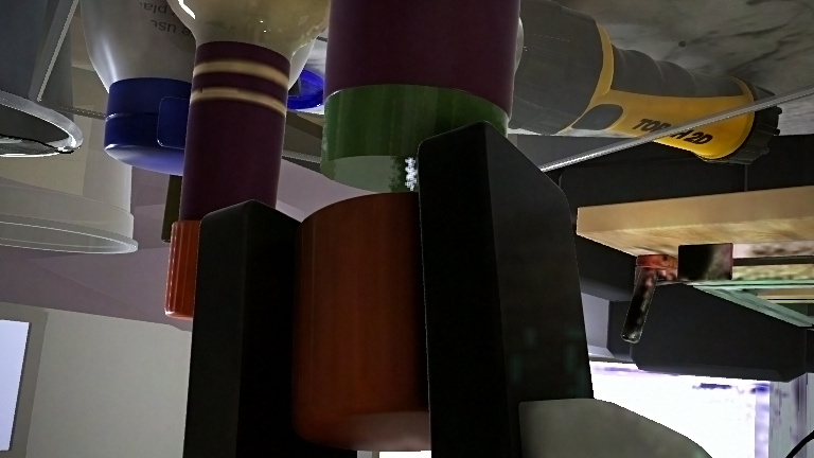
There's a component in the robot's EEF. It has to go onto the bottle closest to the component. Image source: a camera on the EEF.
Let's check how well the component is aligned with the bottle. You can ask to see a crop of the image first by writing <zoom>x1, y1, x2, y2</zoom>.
<zoom>120, 48, 530, 458</zoom>
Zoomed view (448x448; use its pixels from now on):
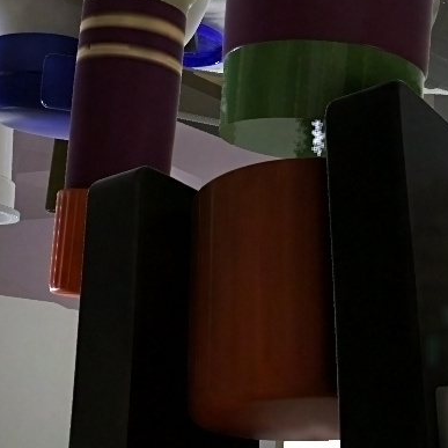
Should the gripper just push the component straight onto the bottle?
No. Tilt the component's rear end 5.7° left and 15.3° to the far side, pivoting on its leading end. Move the component 0.5 mm right and 1.5 mm to the near side. Then guide it straight on.
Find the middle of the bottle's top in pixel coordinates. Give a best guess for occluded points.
(318, 143)
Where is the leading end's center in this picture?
(308, 207)
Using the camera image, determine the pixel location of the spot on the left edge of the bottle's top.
(217, 135)
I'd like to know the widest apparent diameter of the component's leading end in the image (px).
234
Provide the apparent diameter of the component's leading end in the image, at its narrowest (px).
95
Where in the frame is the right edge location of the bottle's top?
(419, 152)
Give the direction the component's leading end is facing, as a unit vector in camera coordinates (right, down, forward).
[-0.03, -0.91, 0.41]
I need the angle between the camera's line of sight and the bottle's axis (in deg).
77.4
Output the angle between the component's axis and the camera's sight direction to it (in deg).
66.1
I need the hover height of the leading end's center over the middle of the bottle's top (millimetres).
6.4
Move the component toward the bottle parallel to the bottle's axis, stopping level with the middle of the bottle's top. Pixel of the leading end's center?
(313, 146)
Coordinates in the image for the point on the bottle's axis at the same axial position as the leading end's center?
(313, 205)
